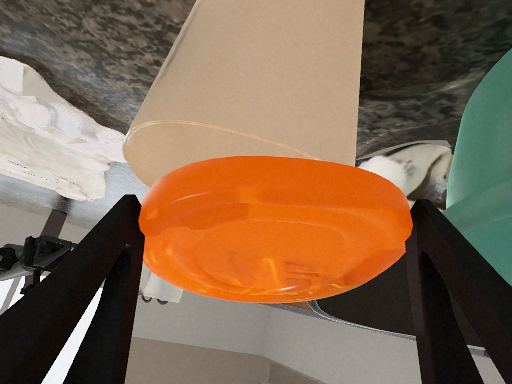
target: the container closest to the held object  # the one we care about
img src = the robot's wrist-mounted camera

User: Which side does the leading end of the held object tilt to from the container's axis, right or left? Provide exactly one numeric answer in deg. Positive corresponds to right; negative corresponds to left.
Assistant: -10
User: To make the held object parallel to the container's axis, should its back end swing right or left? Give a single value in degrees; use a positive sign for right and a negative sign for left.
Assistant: -10
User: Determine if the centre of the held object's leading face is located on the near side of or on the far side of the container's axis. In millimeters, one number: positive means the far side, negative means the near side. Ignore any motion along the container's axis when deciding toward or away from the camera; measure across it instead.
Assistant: +2.8
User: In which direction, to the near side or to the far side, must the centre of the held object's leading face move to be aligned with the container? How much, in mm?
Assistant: 2.8 mm to the near side
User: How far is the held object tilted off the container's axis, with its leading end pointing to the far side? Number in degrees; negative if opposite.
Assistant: +13
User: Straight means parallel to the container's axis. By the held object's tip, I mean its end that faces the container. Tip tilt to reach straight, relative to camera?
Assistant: 13° toward the camera.
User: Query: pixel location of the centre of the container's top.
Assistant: [231, 195]
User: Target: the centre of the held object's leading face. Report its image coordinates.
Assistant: [262, 246]
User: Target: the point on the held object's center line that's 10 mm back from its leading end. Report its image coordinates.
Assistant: [261, 269]
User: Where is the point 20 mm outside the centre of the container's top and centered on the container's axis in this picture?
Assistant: [219, 239]
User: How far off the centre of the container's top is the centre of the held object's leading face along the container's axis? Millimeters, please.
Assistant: 18.2 mm
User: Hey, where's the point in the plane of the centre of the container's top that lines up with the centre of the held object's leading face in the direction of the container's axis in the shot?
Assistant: [271, 206]
